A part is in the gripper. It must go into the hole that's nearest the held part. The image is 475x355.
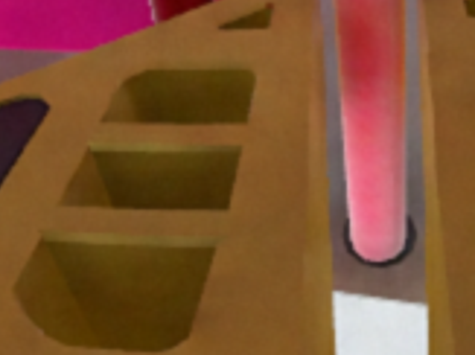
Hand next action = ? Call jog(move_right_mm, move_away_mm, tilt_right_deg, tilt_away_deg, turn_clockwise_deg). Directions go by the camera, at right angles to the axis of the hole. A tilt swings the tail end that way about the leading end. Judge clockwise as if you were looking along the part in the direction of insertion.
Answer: jog(0.2, 2.4, 0, 1, 0)
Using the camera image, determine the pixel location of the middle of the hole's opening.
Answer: [379, 234]
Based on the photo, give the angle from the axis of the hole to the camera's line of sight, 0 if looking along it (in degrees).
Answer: 34.1
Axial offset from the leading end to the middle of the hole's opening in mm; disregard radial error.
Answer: 2.4 mm
